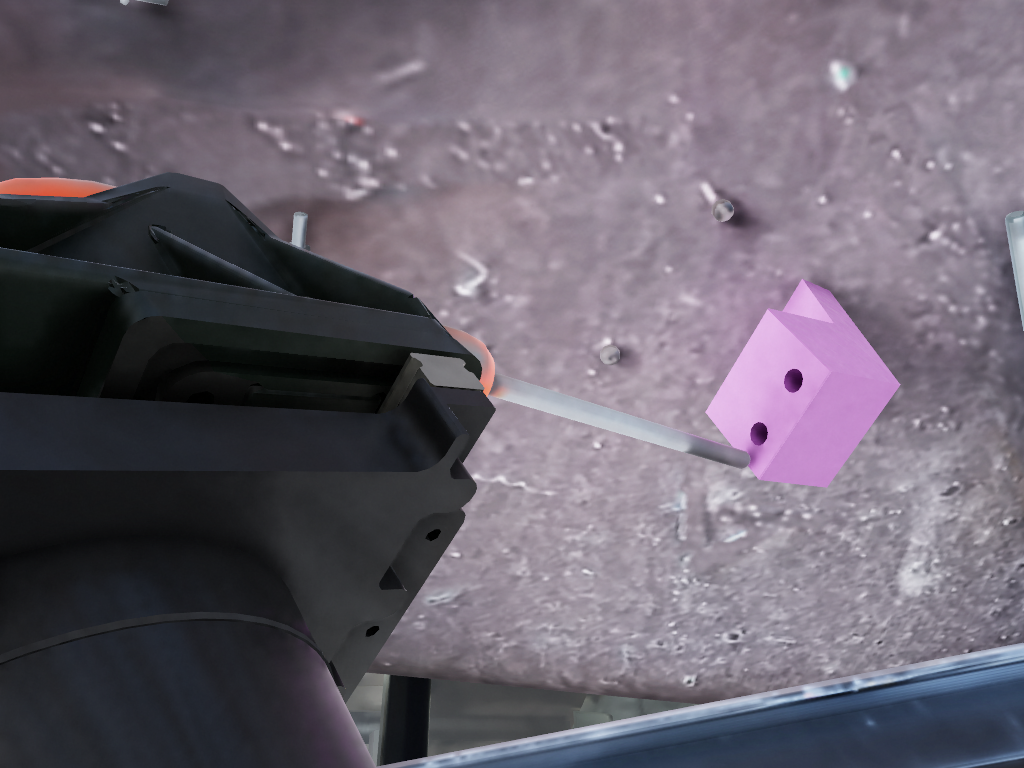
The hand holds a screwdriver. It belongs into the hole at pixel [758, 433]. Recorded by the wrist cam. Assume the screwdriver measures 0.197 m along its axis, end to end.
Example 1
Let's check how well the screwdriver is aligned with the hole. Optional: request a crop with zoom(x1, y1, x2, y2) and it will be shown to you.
zoom(650, 390, 810, 550)
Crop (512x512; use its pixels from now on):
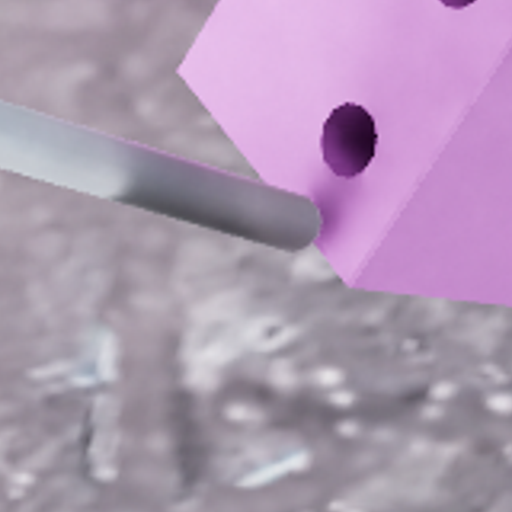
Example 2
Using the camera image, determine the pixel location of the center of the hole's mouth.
(348, 140)
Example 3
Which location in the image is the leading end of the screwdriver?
(306, 227)
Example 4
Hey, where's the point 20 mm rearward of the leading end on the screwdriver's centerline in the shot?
(138, 174)
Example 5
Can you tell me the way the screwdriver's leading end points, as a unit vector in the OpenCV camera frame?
[0.83, 0.26, 0.48]
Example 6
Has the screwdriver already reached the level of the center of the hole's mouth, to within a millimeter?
Yes
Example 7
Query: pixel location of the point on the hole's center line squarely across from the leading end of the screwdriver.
(346, 139)
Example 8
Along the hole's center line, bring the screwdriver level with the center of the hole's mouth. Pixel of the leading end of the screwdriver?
(308, 227)
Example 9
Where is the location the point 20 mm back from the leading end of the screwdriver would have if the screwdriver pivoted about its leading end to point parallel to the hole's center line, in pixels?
(131, 205)
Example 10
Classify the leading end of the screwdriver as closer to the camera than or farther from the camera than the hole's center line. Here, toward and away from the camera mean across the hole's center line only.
Farther
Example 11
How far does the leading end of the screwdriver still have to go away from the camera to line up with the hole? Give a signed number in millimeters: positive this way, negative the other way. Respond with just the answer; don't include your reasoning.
-4
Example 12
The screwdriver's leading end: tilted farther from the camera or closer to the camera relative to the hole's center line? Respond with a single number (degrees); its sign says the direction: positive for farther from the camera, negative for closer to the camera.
1
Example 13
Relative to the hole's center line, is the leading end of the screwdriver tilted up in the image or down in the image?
Down
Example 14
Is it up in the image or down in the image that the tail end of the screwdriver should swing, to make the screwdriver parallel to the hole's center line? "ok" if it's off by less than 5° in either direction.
Down
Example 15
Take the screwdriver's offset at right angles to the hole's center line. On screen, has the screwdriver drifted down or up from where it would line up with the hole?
Down
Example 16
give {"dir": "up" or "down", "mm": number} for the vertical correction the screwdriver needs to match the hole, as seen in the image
{"dir": "up", "mm": 8}
